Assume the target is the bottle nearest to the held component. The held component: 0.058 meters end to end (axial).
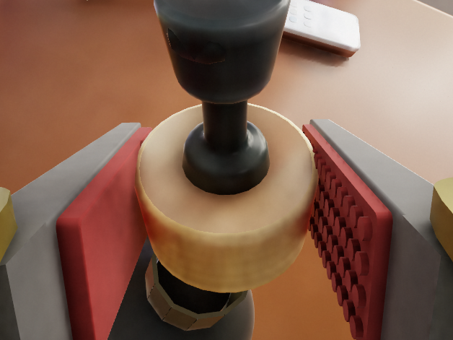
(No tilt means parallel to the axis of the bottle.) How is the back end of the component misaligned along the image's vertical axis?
Tilted up

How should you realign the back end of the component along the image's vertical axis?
Tilt it down

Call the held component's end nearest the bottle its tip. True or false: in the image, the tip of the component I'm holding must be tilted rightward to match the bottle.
False

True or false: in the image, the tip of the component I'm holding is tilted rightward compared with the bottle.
True

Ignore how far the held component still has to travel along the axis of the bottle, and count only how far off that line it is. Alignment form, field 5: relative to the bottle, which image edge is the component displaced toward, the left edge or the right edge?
Left edge

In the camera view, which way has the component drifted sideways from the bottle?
To the left

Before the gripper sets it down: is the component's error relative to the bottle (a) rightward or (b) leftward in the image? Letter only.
b
